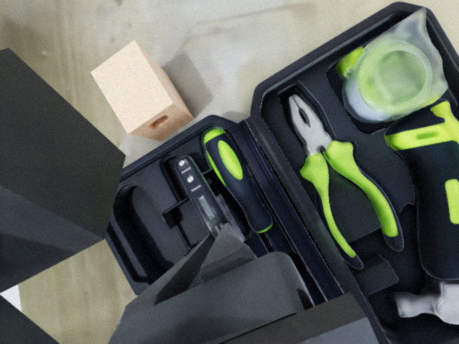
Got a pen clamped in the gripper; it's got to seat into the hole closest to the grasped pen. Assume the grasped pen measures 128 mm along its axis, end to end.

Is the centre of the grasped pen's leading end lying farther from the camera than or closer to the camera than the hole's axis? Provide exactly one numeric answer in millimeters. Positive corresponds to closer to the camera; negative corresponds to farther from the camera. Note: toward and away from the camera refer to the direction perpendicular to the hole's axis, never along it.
-3.7
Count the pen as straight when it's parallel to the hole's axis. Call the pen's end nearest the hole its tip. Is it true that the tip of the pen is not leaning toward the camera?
Yes
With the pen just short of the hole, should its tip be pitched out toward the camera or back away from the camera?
Out toward the camera
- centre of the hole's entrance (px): [159, 122]
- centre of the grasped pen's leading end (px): [181, 158]
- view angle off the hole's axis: 69°
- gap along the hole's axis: 32.9 mm
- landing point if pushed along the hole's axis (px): [160, 123]
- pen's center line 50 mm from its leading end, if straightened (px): [213, 211]
